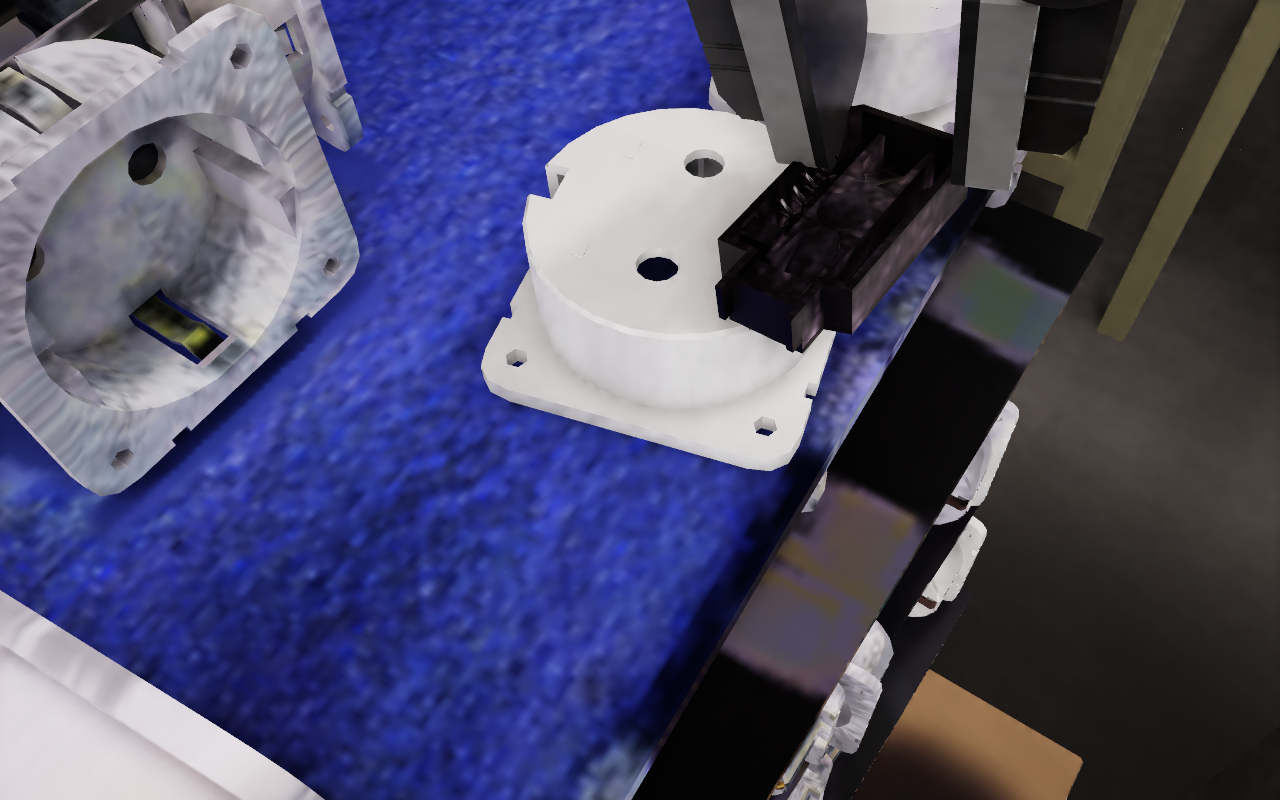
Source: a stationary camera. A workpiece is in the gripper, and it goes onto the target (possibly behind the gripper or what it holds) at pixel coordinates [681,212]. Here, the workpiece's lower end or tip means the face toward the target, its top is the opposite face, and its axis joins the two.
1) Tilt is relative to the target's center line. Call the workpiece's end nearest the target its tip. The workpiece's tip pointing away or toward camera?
toward
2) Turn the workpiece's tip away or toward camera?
away
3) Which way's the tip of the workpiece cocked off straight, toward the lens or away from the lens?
Toward
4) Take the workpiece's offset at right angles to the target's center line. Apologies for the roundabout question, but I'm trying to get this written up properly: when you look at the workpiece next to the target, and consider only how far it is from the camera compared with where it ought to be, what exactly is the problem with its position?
It's too close to the camera
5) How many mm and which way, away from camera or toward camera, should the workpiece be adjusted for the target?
7 mm away from the camera.
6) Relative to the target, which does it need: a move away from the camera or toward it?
away
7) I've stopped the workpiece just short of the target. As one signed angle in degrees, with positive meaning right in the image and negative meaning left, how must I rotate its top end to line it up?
7.0°
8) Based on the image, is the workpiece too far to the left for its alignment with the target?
No
